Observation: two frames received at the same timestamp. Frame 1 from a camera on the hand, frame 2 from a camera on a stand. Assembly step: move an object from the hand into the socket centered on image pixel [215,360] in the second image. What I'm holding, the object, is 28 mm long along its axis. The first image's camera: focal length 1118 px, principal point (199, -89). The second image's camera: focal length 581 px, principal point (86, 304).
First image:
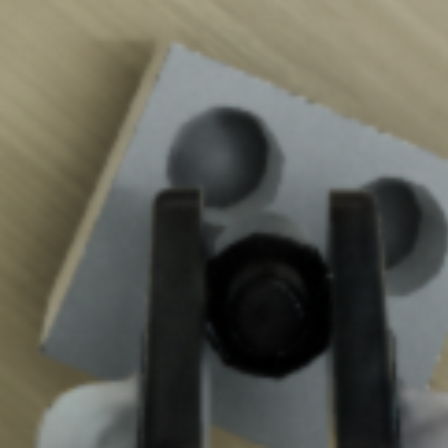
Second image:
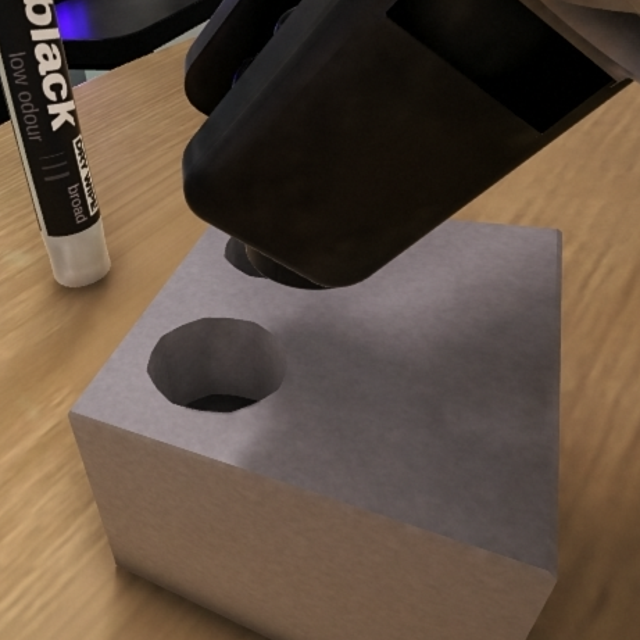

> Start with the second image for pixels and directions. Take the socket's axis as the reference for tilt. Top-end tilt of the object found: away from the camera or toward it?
The top end is tilted 7° toward the camera.
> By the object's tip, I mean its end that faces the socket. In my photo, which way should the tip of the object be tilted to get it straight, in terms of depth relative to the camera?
Toward the camera
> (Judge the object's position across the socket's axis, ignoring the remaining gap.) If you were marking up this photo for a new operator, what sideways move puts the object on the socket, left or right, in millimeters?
Left, 12.7 mm
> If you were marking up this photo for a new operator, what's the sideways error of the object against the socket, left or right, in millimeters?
Right, 12.7 mm
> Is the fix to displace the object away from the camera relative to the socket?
No
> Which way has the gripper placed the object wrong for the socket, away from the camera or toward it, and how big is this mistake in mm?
Away from the camera, 5.2 mm.
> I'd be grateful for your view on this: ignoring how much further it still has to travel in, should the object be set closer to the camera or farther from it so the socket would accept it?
closer
